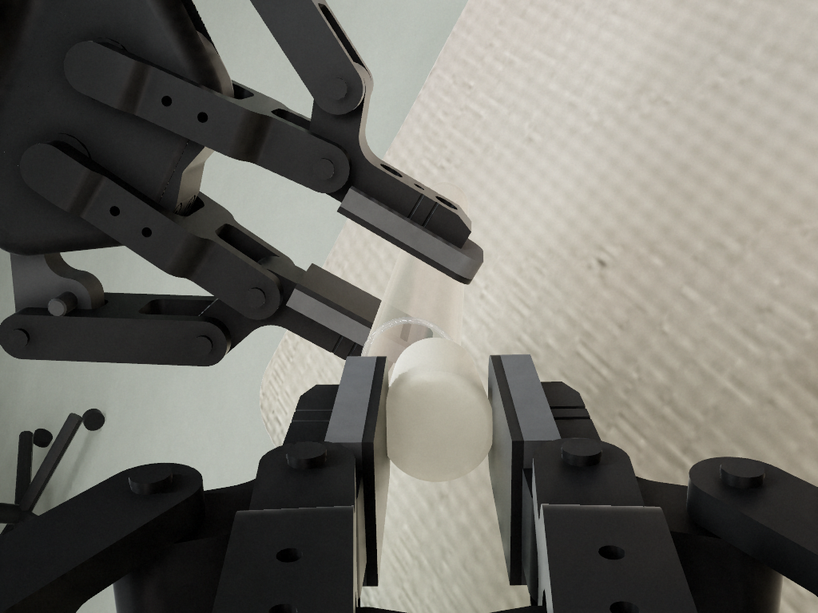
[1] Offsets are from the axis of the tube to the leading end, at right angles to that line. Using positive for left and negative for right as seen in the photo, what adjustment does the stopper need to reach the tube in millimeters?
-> +5.2 mm
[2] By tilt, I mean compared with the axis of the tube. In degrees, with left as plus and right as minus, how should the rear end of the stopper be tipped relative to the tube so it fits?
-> +3°
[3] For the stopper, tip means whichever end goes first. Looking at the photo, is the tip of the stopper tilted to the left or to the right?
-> To the left.
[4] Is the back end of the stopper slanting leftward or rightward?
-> It slants rightward.
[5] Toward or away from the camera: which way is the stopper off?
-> Toward the camera
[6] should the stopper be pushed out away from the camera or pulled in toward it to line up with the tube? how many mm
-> pushed out away from the camera, 1.2 mm
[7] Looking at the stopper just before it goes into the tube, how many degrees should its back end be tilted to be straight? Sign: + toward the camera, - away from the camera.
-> -3°
